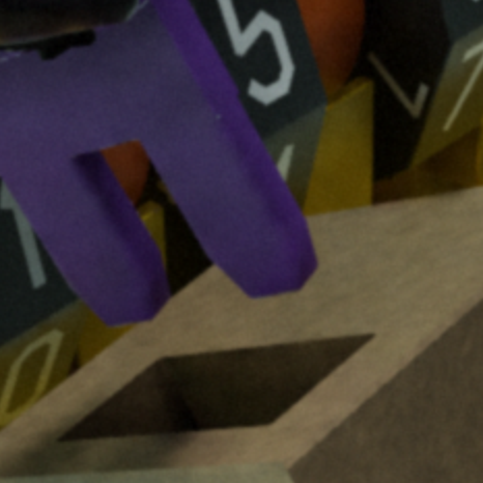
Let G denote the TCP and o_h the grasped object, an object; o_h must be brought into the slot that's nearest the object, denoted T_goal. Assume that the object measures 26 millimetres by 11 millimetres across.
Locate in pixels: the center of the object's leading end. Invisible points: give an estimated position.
(212, 301)
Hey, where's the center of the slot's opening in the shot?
(210, 389)
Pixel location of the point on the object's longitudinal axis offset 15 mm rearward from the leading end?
(123, 152)
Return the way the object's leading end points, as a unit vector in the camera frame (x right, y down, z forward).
[0.44, 0.74, 0.51]
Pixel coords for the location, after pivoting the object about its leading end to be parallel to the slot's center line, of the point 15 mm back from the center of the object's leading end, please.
(130, 143)
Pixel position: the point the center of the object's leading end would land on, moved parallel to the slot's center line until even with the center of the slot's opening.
(239, 354)
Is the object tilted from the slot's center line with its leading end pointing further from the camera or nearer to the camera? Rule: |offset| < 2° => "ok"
Further
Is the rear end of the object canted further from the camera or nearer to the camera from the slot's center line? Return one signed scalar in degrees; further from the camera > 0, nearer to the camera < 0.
-5
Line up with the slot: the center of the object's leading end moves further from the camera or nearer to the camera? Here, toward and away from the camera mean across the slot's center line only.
Nearer
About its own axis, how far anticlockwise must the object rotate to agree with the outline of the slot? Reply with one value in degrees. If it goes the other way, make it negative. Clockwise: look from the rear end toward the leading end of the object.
-9
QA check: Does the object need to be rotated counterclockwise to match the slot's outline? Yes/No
No
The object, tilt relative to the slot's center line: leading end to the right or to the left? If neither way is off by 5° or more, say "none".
none
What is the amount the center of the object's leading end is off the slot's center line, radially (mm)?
6.4
